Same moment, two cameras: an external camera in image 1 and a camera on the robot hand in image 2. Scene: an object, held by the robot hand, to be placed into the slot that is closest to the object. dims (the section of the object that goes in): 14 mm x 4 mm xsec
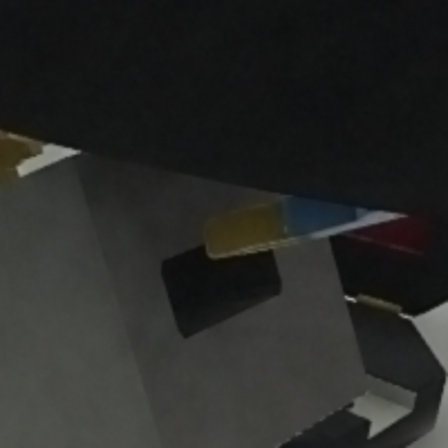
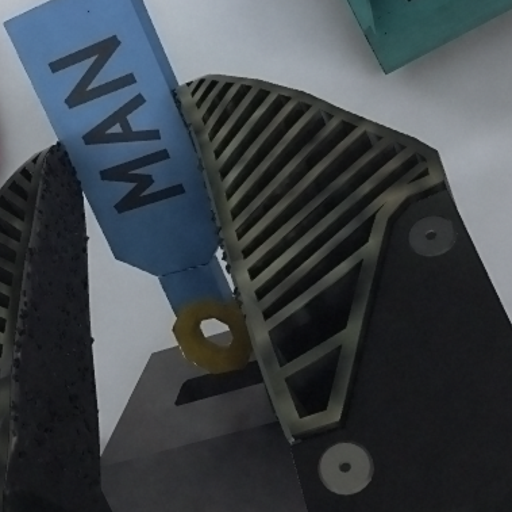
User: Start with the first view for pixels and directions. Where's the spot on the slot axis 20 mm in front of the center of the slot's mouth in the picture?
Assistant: (376, 248)
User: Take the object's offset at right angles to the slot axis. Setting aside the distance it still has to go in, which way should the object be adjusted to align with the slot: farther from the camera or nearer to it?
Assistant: Farther
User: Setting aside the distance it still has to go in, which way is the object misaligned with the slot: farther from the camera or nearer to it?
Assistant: Nearer
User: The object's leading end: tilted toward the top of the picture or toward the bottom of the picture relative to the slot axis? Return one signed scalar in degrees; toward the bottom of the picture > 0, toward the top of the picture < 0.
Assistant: 1.1
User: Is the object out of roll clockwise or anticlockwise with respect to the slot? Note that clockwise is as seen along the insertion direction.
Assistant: clockwise
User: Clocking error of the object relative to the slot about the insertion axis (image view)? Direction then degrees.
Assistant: CW 9.8 deg
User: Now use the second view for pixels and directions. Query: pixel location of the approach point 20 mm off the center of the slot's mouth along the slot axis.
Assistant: (184, 282)
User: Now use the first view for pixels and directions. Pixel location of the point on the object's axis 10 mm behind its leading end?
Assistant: (296, 220)
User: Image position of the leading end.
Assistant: (222, 239)
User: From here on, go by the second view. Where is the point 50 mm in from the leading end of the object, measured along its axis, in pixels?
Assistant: (110, 98)
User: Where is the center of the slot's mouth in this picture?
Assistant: (227, 380)
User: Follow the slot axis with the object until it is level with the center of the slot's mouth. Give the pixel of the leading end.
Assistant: (241, 388)
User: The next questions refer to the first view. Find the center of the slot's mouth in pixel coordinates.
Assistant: (224, 278)
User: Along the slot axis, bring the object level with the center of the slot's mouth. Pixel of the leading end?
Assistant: (193, 247)
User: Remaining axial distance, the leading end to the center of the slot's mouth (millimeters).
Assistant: 5 mm
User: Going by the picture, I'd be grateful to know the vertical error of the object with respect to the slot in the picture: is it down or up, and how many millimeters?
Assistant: Up, 4 mm
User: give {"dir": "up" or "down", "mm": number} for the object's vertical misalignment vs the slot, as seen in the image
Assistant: {"dir": "up", "mm": 4}
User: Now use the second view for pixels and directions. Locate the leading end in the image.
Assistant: (232, 366)
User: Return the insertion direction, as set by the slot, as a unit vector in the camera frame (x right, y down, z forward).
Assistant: [0.38, 0.89, 0.26]
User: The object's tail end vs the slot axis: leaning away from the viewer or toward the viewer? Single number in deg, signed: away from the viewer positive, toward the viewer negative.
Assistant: -0.9
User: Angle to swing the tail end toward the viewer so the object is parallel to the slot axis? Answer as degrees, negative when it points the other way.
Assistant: -0.9
